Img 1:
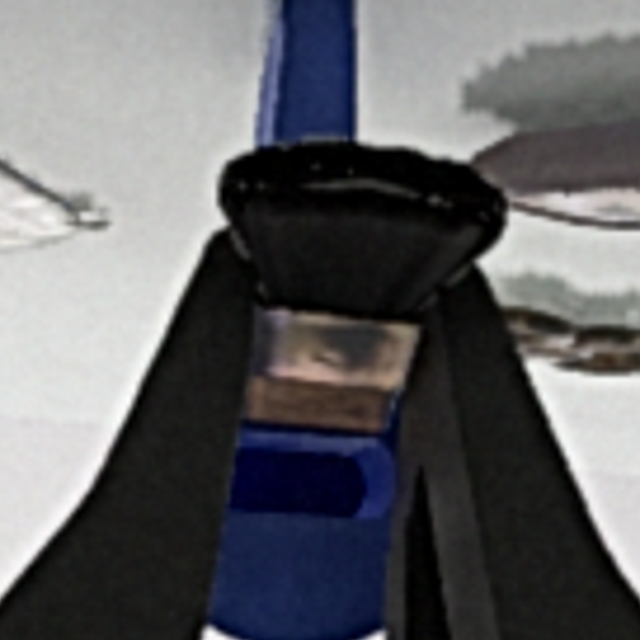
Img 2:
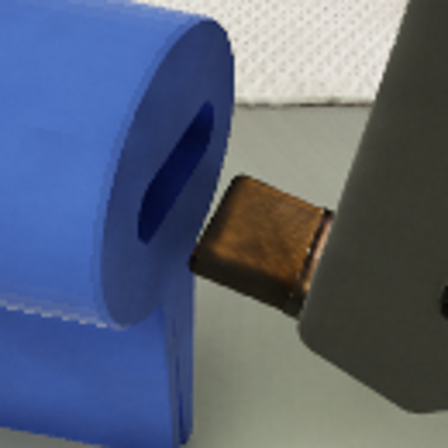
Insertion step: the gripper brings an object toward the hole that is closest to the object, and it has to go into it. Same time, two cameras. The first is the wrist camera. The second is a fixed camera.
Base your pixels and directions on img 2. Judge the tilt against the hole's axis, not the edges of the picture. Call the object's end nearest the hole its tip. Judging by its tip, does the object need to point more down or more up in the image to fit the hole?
down
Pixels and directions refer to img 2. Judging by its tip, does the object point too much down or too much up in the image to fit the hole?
up
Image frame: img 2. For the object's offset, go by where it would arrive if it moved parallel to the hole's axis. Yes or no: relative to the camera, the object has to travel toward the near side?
Yes
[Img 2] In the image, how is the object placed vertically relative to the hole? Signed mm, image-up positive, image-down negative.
-3.8 mm
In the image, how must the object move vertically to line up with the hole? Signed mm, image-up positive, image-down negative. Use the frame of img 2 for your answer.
+3.8 mm
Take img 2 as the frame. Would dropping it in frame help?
No
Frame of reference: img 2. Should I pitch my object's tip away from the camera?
Yes.
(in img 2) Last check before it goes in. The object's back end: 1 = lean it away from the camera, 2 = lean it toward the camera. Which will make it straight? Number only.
2
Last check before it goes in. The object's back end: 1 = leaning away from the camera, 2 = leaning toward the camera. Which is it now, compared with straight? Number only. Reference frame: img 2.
1
